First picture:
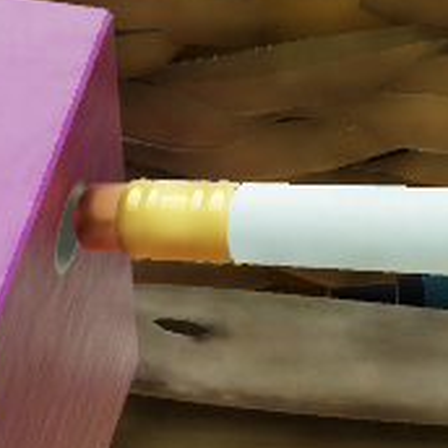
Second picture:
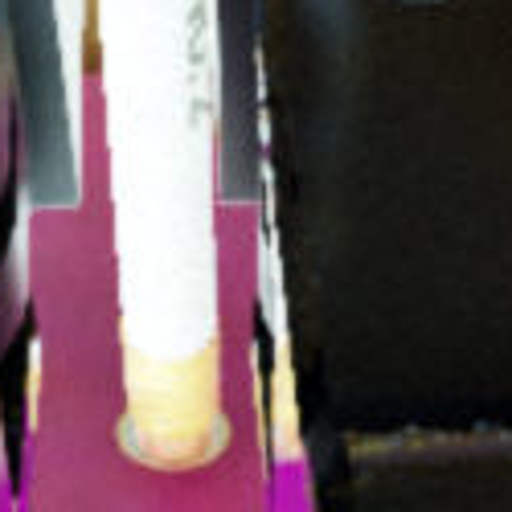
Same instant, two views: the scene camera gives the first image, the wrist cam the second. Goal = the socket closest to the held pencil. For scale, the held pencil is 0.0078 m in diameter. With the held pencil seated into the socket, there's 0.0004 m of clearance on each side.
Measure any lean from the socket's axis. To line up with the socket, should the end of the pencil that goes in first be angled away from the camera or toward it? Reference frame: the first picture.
toward
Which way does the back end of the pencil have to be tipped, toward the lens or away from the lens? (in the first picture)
Away from the lens
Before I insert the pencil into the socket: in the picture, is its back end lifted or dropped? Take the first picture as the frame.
Lifted
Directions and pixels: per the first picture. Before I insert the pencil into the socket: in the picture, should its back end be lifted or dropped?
Dropped
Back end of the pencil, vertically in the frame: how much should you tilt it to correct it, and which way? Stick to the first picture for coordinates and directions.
8.2°, down
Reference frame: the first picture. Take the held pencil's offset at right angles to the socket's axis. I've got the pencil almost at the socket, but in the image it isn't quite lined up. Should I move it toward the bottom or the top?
bottom
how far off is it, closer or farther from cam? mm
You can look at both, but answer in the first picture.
closer, 2.8 mm
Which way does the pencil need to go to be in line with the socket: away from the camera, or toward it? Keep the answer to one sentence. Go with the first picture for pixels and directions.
It needs to go away from the camera.
